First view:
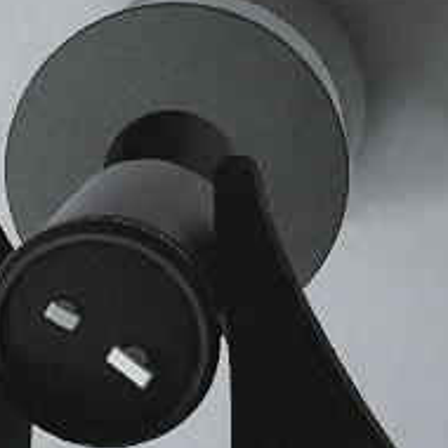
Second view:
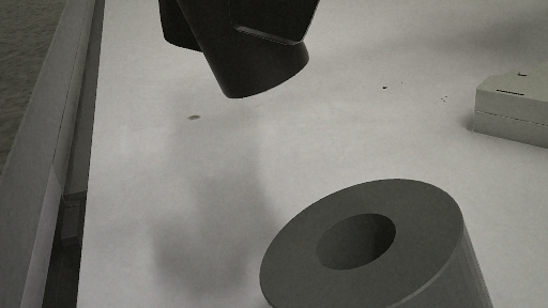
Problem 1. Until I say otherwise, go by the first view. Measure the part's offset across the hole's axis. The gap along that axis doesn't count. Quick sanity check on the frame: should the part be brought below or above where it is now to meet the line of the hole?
Below
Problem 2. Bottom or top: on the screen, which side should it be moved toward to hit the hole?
bottom
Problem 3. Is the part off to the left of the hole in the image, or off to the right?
It's off to the right.
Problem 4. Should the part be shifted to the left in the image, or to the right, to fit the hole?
It should be shifted to the left.
